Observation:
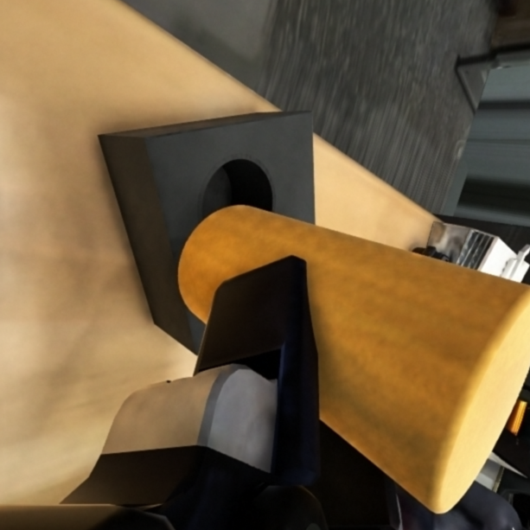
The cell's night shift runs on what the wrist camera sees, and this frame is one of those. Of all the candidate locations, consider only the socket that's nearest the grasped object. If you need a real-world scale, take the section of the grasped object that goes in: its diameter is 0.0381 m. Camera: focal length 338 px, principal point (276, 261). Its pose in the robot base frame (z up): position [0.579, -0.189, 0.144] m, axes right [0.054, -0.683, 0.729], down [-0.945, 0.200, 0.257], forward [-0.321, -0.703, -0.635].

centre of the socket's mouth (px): (240, 207)
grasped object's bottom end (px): (233, 265)
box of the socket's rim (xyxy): [201, 158, 272, 252]
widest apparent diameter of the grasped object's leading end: 123 px
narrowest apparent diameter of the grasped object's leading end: 96 px
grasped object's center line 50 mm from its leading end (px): (368, 336)
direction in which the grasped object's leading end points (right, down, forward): [-0.65, -0.29, 0.71]
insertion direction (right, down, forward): [-0.73, -0.26, 0.63]
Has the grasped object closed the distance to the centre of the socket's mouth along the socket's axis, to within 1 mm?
no
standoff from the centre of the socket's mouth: 30 mm
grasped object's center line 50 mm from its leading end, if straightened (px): (382, 325)
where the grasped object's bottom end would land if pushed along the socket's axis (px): (180, 243)
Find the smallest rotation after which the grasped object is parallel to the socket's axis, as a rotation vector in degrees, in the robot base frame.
[6, 1, 0]
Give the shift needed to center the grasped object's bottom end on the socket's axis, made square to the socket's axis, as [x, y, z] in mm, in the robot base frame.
[10.8, -29.2, 0.0]
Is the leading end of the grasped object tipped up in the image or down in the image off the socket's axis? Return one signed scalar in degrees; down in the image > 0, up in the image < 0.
-2.9
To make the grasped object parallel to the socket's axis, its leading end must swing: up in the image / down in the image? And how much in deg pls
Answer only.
down, 2.9 degrees
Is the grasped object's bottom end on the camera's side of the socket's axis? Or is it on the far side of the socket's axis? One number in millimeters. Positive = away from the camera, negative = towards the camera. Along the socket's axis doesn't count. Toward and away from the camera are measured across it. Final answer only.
-23
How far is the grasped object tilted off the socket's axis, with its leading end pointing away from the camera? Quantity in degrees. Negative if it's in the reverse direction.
5.8
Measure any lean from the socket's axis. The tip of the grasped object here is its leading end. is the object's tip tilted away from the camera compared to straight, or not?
yes
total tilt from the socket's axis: 6.5 degrees
